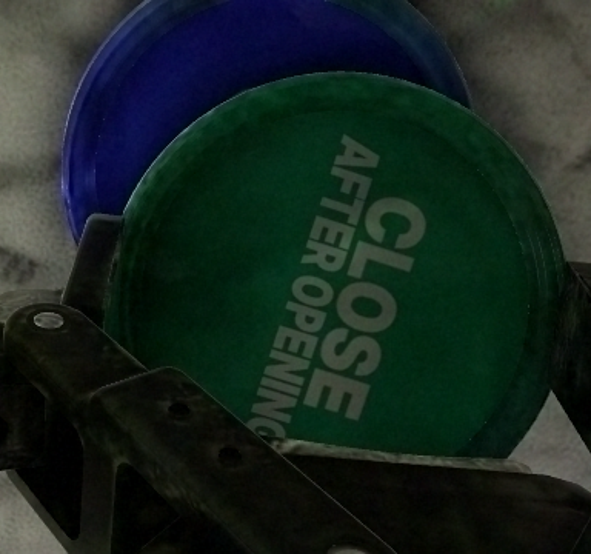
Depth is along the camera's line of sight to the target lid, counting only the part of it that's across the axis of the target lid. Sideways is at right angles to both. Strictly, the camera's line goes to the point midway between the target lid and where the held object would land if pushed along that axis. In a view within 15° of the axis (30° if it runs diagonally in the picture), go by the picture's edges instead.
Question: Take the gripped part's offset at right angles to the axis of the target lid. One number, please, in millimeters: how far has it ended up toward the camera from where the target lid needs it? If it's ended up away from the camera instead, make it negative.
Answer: -20.2 mm
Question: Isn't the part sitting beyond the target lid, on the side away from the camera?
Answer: Yes
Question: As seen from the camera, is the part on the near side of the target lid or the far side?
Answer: far
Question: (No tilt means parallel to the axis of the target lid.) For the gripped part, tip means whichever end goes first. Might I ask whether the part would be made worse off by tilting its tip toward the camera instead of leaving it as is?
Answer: No
